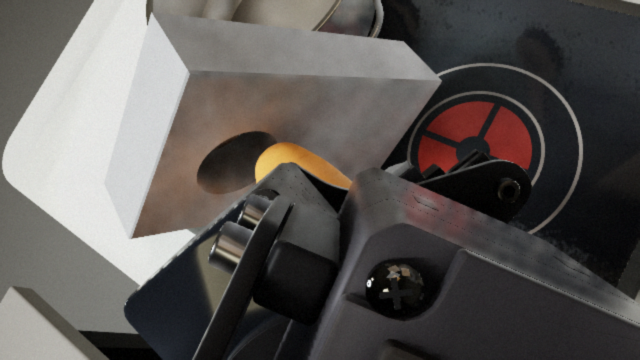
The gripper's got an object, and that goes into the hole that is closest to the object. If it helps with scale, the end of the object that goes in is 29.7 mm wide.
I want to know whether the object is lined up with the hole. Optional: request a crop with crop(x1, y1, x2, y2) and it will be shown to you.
crop(180, 10, 420, 250)
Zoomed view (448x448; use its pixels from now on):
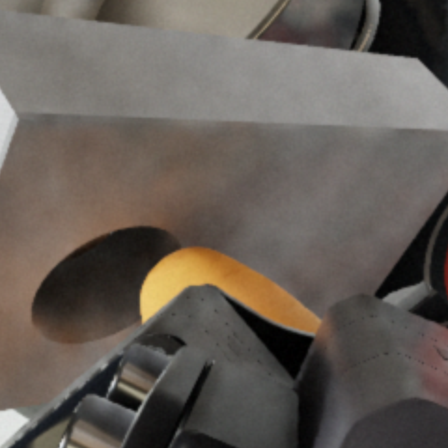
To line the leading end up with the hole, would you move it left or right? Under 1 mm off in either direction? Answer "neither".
left
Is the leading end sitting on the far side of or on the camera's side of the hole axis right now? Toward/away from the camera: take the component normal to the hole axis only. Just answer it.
camera's side
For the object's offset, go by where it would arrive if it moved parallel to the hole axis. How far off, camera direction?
2.3 mm too close to the camera.
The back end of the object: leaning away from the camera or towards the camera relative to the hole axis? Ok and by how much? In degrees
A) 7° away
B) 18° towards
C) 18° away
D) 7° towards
C
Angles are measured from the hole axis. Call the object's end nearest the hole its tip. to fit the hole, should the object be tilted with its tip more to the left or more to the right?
right
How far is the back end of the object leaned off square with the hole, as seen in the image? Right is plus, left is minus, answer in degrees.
4°
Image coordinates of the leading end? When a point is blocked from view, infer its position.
(164, 260)
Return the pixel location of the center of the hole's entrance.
(109, 287)
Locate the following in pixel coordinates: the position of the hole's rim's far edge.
(135, 323)
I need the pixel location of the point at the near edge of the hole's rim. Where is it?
(80, 246)
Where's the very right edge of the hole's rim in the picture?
(180, 243)
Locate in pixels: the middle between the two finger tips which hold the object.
(305, 434)
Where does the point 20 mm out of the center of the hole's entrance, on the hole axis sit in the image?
(159, 368)
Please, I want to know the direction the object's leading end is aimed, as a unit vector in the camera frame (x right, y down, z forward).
[-0.60, -0.79, 0.16]
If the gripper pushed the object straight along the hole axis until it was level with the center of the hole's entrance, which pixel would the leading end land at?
(157, 249)
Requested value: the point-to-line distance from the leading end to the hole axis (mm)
11.4 mm
